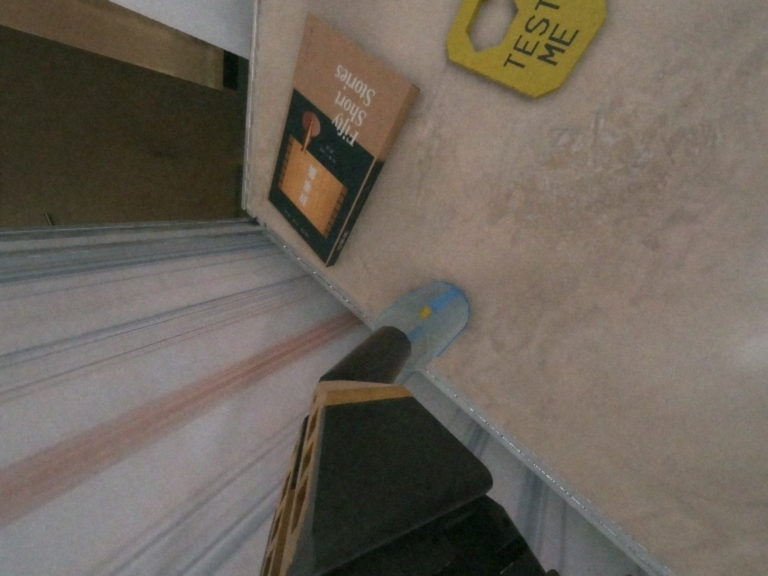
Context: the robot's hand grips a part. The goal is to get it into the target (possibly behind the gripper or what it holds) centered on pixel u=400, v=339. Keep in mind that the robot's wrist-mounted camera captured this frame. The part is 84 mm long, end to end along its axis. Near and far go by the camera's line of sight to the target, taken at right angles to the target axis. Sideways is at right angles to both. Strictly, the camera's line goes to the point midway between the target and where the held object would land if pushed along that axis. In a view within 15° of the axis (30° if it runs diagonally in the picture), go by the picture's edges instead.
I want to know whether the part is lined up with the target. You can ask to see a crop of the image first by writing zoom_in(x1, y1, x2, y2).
zoom_in(320, 250, 460, 390)
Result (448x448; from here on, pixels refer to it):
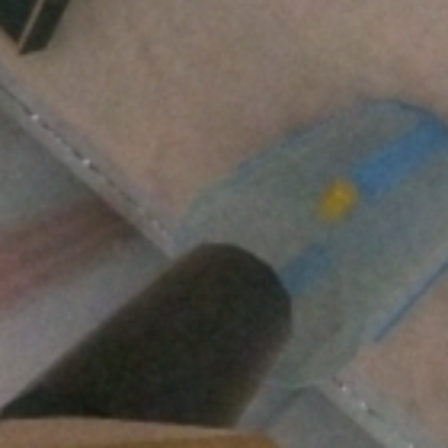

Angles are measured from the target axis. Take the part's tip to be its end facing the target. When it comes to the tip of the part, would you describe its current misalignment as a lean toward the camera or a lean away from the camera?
Away

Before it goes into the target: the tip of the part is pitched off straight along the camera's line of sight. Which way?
Away from the lens

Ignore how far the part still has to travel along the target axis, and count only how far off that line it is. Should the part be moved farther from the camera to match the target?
No

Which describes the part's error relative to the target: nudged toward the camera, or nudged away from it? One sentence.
It's nudged away from the camera.

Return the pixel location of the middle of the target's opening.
(256, 287)

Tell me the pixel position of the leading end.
(225, 309)

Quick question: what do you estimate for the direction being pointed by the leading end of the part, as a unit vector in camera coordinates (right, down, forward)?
[0.37, -0.20, 0.91]

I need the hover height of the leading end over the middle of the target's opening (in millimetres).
5.4 mm

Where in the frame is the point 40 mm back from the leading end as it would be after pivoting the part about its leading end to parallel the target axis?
(107, 397)

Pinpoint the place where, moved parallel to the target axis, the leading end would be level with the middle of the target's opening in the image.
(238, 299)
